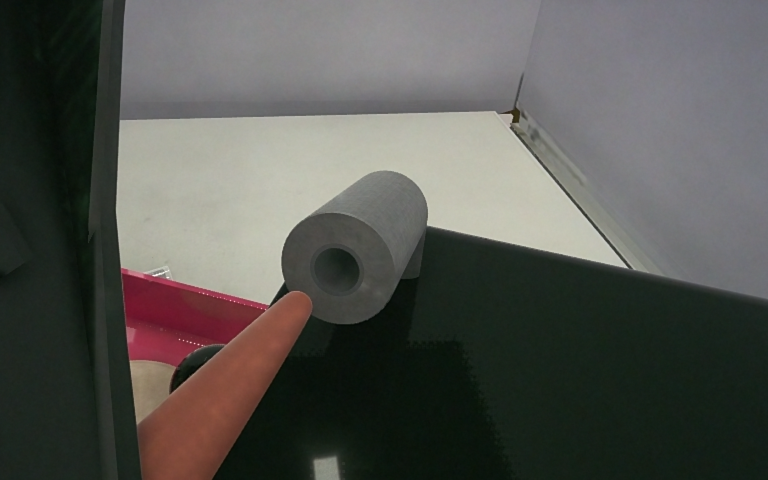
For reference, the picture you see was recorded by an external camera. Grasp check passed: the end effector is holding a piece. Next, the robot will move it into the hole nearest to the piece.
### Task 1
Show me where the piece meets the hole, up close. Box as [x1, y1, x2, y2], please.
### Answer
[200, 190, 410, 400]
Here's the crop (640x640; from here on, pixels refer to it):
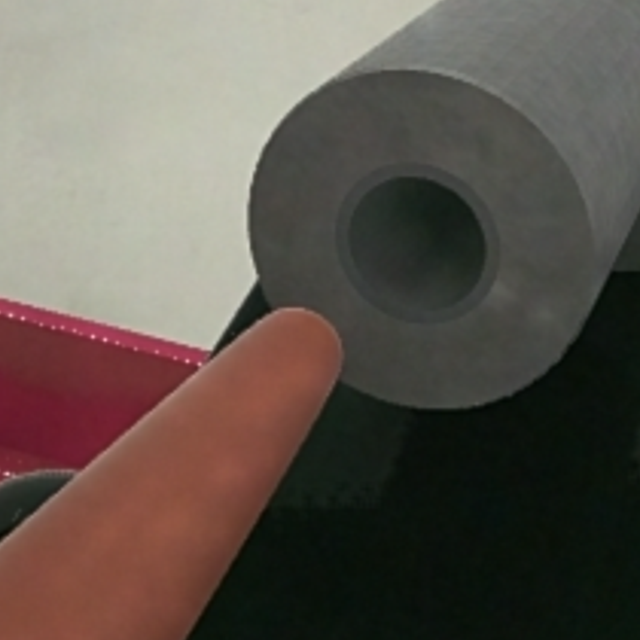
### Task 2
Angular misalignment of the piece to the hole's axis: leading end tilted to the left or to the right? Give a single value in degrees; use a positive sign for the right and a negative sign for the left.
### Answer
-1
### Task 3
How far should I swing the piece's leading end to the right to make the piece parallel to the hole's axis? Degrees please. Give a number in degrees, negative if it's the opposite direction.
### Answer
1
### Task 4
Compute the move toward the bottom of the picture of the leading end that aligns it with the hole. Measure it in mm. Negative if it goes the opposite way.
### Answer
0.4
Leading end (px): (304, 343)
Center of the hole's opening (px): (416, 244)
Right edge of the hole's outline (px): (486, 250)
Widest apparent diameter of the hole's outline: 144 px
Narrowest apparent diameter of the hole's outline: 127 px
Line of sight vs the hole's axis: 27°
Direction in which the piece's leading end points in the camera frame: [0.20, -0.30, 0.93]
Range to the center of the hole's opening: 12.3 cm
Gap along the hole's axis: 20.2 mm
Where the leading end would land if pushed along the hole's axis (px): (398, 238)
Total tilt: 1°
